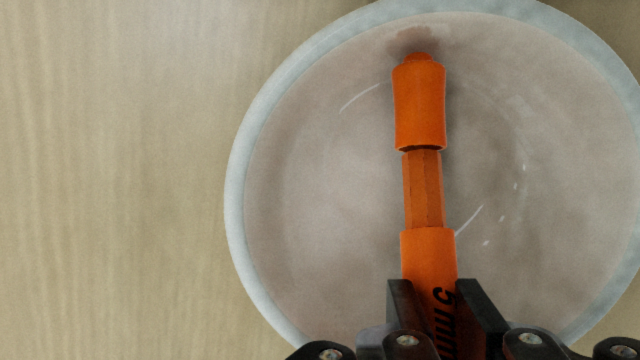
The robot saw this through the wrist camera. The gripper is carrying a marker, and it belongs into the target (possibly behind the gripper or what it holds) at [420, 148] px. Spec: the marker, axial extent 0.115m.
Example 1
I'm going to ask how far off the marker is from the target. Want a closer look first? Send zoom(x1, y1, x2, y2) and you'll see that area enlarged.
zoom(310, 70, 500, 260)
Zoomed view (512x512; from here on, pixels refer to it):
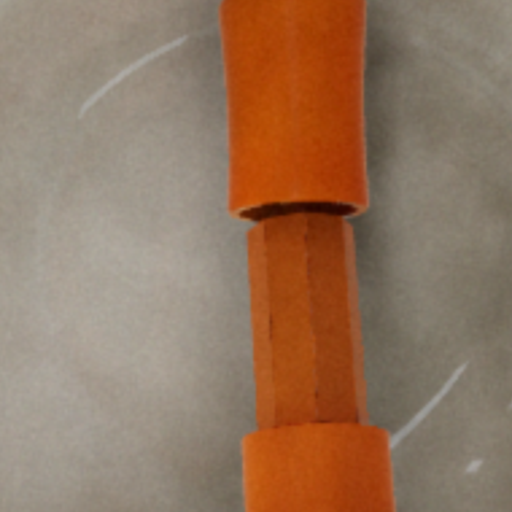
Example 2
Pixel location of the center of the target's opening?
x=297, y=212
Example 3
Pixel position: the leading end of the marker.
x=299, y=230
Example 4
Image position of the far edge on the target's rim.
x=298, y=221
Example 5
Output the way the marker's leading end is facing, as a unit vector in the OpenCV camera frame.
[-0.01, -0.96, 0.29]
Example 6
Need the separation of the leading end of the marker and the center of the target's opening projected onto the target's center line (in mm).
1.8 mm
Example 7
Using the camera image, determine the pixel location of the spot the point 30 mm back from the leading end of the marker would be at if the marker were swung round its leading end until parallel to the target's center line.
x=306, y=465
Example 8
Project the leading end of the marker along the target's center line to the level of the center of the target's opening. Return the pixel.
x=299, y=215
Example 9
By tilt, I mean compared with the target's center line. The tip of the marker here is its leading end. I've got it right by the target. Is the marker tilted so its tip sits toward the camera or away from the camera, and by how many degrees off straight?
Tip away from the camera, 10°
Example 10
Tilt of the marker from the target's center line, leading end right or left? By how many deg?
Left, 2 deg
